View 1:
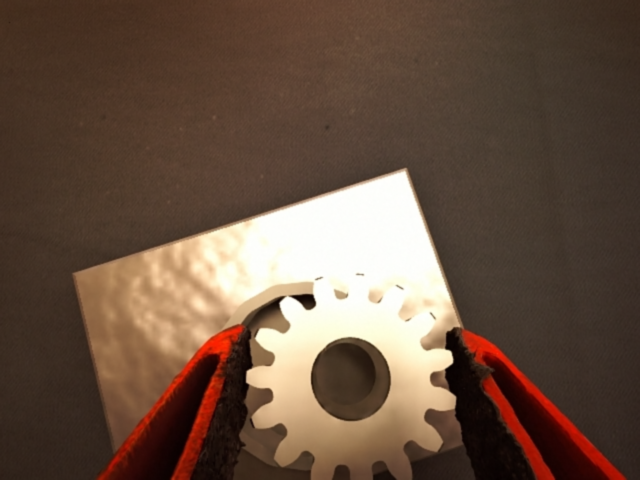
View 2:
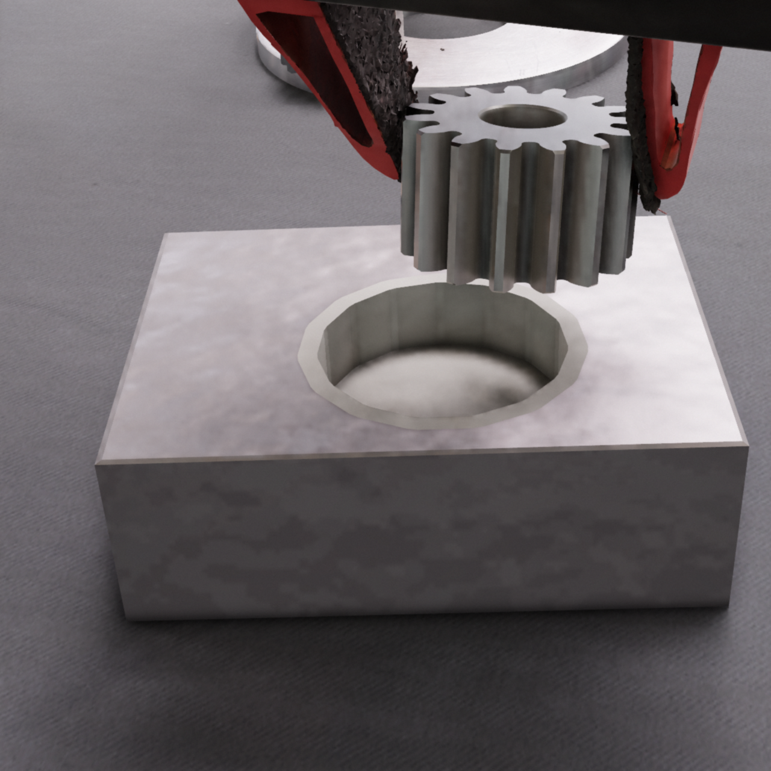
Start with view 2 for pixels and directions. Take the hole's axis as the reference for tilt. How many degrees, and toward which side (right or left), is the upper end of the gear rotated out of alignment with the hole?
2.8° to the right
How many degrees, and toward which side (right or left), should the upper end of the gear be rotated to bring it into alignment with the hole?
2.8° to the left
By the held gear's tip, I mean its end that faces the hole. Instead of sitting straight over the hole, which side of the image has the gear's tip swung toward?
Left
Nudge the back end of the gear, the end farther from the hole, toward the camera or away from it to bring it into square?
Toward the camera
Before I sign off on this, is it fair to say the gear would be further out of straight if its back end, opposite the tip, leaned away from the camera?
Yes
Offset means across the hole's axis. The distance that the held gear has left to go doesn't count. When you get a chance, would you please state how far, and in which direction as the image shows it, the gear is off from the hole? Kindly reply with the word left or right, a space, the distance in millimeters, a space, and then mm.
right 14 mm
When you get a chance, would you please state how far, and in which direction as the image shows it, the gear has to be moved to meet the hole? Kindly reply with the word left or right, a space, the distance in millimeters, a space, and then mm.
left 14 mm
